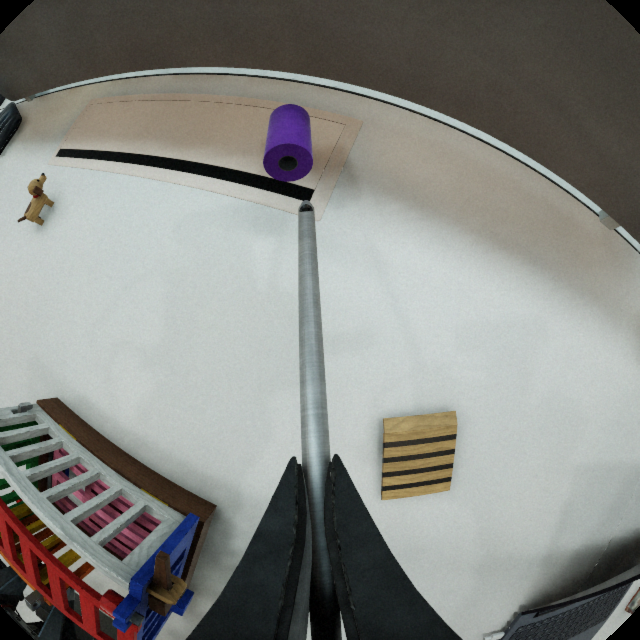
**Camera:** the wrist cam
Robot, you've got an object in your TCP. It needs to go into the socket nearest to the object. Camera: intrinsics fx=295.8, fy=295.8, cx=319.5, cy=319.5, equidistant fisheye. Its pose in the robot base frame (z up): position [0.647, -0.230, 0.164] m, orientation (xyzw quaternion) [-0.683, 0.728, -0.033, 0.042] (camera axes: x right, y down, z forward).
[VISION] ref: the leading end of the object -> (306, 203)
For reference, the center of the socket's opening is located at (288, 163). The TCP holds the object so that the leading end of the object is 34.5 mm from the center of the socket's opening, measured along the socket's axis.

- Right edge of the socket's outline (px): (297, 163)
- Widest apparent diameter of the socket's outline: 18 px
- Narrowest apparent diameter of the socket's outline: 14 px
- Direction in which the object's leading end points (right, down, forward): [-0.05, -0.82, 0.57]
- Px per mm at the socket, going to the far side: 1.3
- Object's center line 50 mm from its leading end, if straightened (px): (309, 286)
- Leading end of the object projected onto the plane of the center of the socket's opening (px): (304, 164)
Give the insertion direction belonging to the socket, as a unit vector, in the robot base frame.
[0.95, 0.00, -0.30]
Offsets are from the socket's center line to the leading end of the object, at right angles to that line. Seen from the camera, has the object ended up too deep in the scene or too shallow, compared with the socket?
Too deep
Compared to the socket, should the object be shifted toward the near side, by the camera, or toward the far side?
Toward the near side, 1.2 mm.
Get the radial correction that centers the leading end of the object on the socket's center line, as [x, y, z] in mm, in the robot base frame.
[0.6, 9.6, 1.9]
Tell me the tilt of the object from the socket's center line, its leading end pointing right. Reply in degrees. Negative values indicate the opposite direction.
1
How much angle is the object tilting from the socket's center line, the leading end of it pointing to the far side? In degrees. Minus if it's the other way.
11
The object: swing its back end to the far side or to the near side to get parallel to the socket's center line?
Far side
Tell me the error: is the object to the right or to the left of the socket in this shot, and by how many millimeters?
To the right, 9.8 millimeters
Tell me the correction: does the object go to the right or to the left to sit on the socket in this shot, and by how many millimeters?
To the left, 9.8 millimeters
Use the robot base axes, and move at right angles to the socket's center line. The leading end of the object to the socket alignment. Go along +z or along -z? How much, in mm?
+z, 1.9 mm
